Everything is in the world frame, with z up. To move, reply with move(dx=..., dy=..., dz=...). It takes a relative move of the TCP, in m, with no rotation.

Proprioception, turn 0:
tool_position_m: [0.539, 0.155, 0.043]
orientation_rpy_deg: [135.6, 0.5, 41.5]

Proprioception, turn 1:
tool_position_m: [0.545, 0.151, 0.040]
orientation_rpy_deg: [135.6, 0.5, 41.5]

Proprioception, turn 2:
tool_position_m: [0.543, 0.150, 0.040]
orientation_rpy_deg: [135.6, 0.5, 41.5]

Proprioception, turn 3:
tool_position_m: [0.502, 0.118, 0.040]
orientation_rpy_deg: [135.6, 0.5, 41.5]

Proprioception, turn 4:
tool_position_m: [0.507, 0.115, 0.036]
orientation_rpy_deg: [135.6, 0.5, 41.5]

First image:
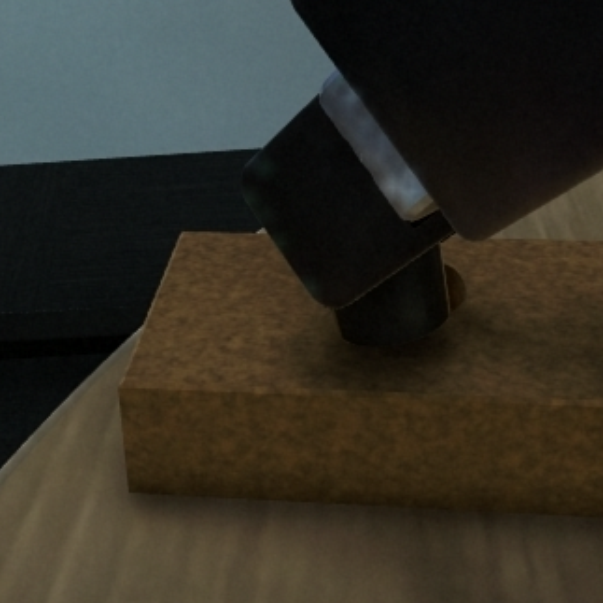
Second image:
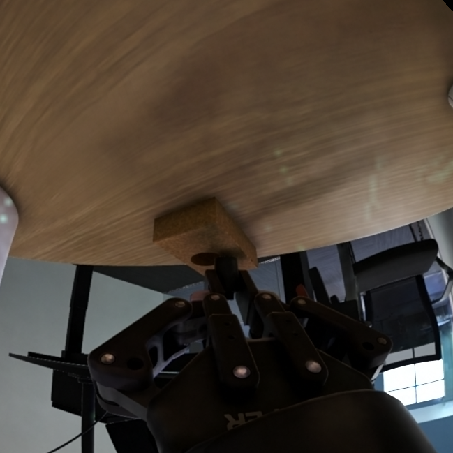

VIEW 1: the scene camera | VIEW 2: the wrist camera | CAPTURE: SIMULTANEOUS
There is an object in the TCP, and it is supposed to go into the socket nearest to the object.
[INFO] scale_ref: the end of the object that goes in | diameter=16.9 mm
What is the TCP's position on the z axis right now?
0.036

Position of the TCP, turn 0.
[0.539, 0.155, 0.043]
